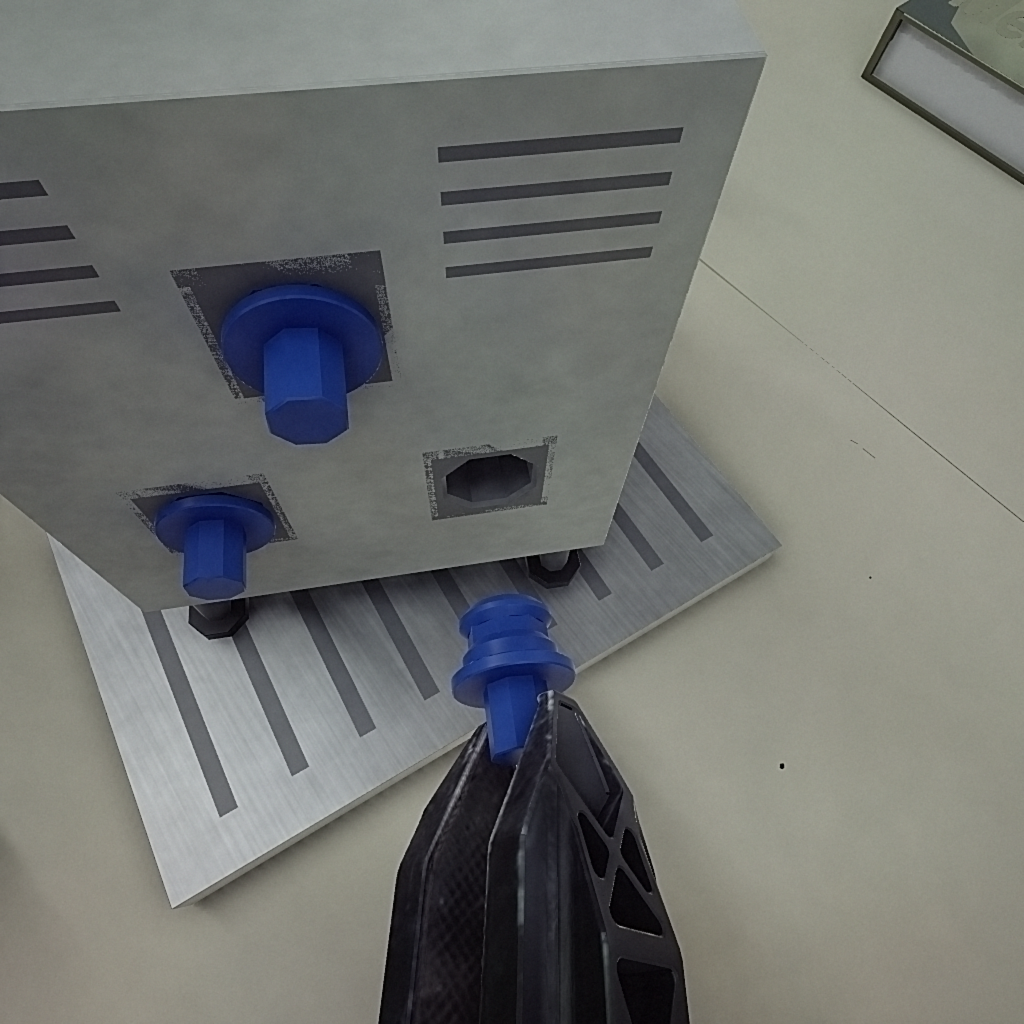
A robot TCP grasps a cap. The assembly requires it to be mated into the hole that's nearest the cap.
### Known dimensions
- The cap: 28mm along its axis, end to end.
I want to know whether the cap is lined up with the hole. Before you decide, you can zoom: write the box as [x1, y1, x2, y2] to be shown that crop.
[230, 290, 750, 810]
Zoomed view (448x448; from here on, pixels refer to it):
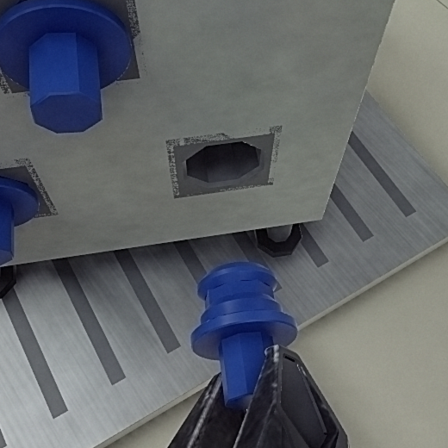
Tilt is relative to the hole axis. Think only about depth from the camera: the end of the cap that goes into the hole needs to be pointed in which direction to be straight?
Toward the camera
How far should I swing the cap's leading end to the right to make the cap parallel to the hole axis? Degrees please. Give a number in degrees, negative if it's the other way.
-2
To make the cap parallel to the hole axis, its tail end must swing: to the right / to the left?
right
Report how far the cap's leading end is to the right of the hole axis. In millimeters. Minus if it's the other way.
-2.0
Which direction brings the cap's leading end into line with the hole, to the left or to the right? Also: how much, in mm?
2.0 mm right
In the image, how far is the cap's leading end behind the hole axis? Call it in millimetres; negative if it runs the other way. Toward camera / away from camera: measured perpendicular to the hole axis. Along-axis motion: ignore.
-0.7
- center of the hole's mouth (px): (223, 165)
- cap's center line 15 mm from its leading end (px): (244, 340)
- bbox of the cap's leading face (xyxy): [198, 258, 272, 293]
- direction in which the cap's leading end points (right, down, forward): [-0.14, -0.82, 0.55]
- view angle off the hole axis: 60 degrees
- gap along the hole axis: 29.6 mm
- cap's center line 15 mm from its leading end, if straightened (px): (247, 341)
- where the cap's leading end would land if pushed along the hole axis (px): (215, 165)
